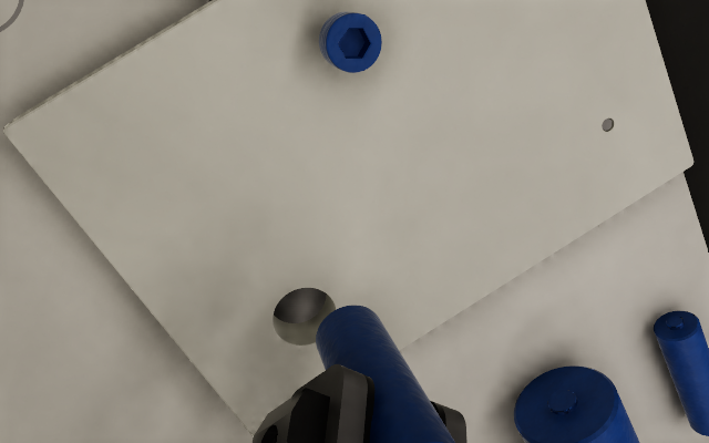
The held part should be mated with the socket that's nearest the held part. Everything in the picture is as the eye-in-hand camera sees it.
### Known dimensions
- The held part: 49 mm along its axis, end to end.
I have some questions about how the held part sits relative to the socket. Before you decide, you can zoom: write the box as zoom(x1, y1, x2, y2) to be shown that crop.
zoom(110, 103, 450, 443)
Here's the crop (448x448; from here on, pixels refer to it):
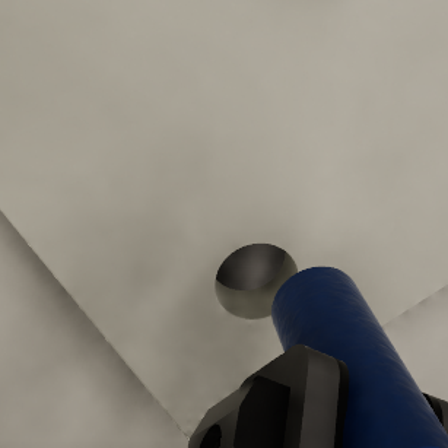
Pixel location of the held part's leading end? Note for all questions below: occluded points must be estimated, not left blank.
(315, 305)
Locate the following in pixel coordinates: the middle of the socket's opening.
(257, 282)
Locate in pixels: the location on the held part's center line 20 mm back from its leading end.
(347, 370)
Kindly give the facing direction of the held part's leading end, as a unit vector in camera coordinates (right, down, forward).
[-0.26, -0.34, 0.91]
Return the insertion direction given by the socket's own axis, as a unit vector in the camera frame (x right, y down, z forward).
[-0.25, -0.33, 0.91]
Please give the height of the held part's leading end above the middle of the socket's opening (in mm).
24.0
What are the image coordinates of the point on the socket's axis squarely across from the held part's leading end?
(281, 345)
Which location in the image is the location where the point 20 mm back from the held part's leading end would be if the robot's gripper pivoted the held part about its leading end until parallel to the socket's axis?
(346, 369)
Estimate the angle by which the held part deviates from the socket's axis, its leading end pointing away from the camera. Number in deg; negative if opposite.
-1
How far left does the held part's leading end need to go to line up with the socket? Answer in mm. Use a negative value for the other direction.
8.2
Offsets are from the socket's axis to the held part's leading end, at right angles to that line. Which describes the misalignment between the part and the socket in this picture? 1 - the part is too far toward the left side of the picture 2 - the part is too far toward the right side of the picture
2
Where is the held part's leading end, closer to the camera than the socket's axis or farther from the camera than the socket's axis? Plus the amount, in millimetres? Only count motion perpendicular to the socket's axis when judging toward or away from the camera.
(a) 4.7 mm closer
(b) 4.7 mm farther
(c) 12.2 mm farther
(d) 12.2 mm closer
a
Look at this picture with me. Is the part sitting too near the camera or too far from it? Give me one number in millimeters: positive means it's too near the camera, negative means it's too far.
+4.7 mm
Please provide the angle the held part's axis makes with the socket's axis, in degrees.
1
